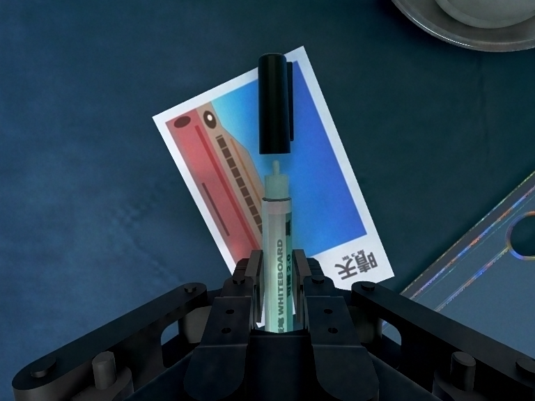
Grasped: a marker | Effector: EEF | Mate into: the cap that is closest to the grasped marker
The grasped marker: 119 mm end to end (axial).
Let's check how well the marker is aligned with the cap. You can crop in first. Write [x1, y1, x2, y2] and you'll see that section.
[220, 130, 330, 240]
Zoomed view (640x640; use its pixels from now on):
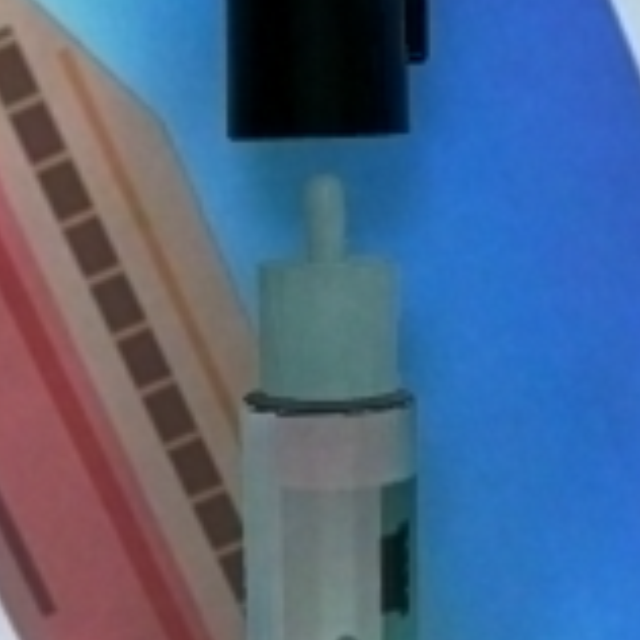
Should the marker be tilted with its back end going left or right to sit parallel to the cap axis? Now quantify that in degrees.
right, 1°
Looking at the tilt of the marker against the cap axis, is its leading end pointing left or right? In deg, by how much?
right, 1°
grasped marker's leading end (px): (324, 172)
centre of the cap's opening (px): (318, 136)
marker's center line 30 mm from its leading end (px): (330, 505)
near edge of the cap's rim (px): (318, 138)
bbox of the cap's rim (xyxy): [240, 133, 397, 140]
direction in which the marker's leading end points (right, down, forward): [-0.02, -0.98, -0.18]
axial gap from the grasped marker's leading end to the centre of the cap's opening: 3 mm
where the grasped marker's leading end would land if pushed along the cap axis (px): (323, 137)
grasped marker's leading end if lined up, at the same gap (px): (319, 172)
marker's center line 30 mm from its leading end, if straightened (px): (334, 505)
